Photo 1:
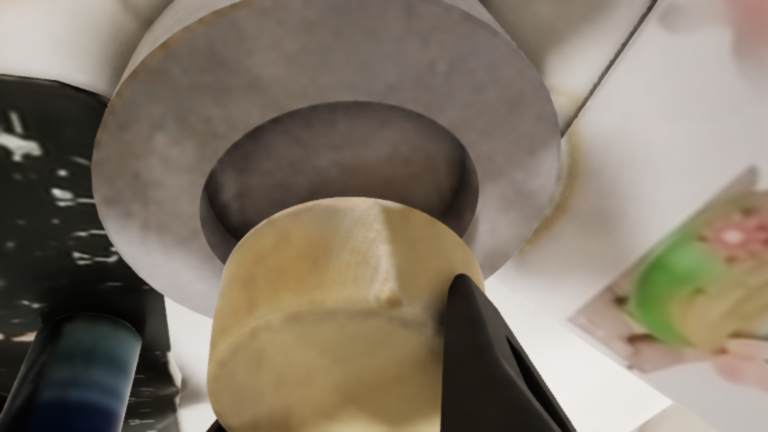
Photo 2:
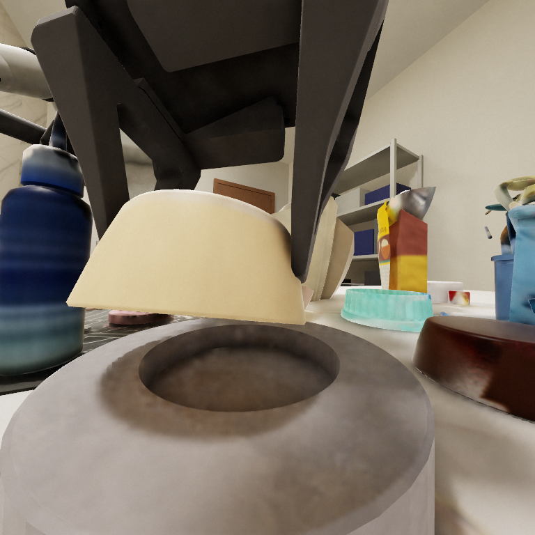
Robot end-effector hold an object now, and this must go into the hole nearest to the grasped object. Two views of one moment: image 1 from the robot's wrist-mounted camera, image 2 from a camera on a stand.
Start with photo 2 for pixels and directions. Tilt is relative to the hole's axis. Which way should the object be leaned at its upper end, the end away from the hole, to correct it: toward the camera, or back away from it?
Toward the camera
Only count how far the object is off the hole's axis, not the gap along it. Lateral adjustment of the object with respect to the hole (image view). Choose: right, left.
Right
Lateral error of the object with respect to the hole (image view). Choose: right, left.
Left
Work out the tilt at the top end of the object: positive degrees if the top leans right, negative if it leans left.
+6°
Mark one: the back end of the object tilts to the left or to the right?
right
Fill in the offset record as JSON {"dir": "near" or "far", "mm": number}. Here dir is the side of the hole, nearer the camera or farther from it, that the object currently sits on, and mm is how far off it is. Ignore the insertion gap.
{"dir": "near", "mm": 8}
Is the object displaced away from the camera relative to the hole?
No
